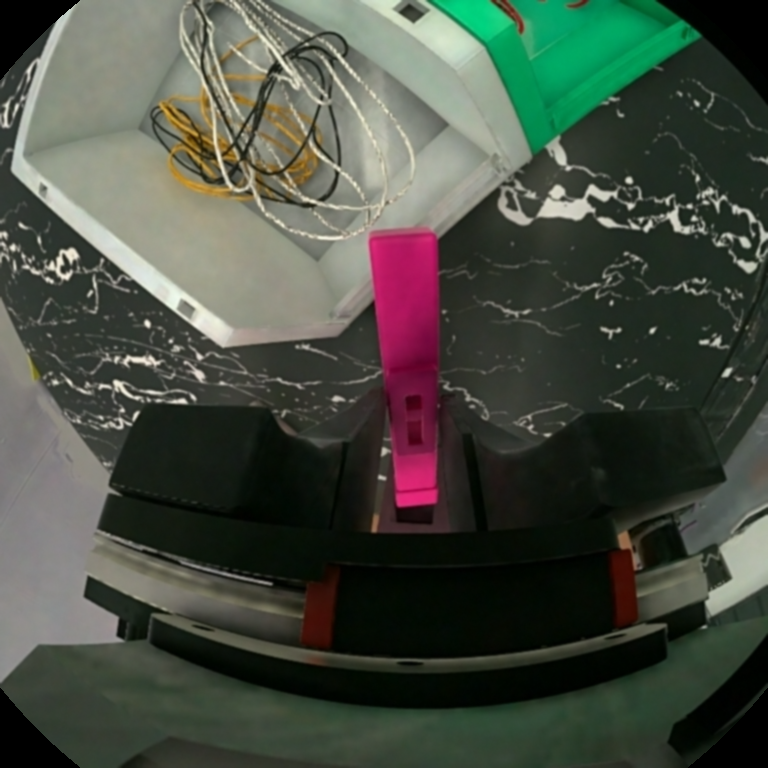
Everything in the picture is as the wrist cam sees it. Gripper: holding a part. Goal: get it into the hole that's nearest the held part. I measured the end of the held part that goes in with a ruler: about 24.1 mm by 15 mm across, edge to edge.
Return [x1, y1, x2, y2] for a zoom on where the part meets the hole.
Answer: [330, 400, 490, 560]
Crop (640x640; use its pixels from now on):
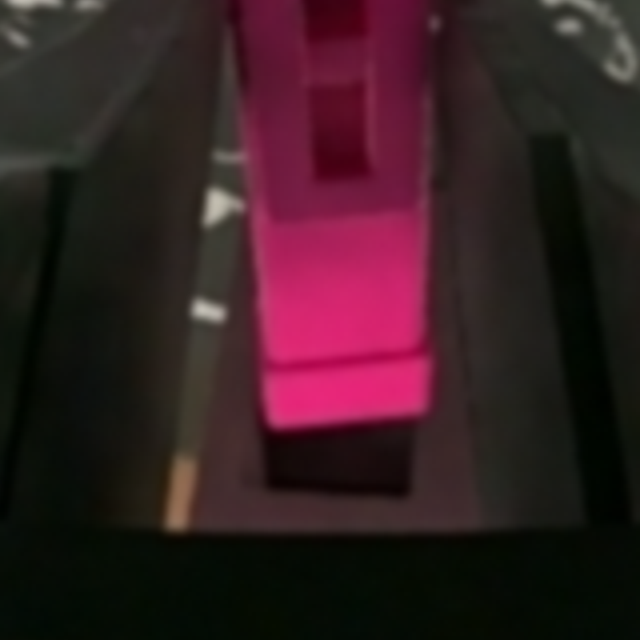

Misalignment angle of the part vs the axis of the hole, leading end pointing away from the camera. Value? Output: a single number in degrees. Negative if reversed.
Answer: 0

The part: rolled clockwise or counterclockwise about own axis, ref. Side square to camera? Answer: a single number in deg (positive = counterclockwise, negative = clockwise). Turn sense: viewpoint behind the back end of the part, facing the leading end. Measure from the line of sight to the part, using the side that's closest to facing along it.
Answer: 5

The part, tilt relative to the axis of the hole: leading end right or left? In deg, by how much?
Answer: Left, 1°

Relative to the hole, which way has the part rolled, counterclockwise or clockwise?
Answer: Counterclockwise

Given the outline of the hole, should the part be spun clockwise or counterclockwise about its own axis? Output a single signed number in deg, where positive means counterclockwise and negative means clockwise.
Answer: -11

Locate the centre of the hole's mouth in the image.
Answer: [329, 443]

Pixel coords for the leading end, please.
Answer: [344, 382]

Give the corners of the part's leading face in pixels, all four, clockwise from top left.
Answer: [263, 349], [415, 334], [429, 415], [269, 431]

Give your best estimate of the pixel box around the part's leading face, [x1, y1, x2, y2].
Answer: [263, 334, 429, 431]

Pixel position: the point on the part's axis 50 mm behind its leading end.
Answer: [338, 173]

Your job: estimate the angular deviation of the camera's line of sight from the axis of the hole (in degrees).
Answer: 29°

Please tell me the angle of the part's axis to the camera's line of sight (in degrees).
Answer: 31°

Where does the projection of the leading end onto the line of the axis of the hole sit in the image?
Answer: [326, 383]

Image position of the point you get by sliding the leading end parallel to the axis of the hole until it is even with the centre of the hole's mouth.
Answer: [347, 442]

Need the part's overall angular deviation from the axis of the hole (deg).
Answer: 1°
